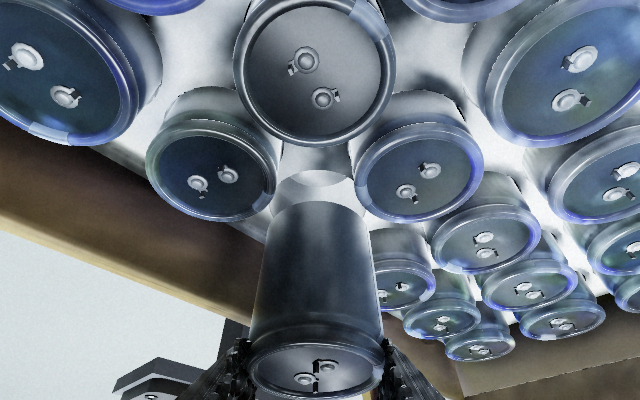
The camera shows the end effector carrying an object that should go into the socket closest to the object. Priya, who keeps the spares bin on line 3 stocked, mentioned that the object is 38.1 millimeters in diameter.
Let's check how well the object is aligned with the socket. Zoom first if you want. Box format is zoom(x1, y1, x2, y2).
zoom(100, 10, 490, 400)
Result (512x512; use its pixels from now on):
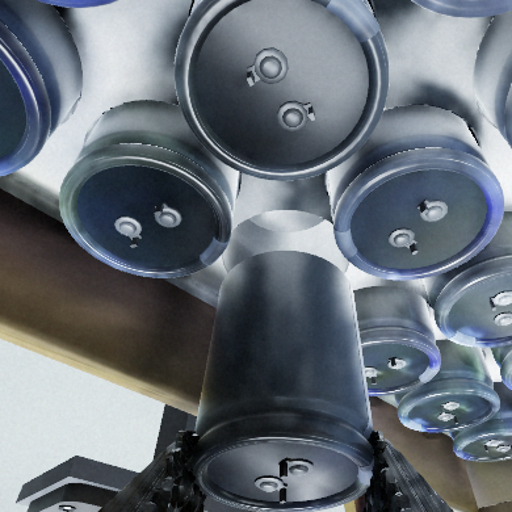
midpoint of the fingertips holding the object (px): (284, 456)
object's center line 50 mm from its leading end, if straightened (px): (284, 487)
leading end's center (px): (286, 297)
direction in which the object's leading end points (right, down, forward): [0.01, -0.65, 0.76]
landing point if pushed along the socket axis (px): (286, 260)
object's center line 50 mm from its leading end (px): (283, 481)
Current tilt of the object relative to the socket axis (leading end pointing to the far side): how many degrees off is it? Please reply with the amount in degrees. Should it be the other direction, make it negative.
4
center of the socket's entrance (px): (286, 259)
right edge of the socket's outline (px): (349, 260)
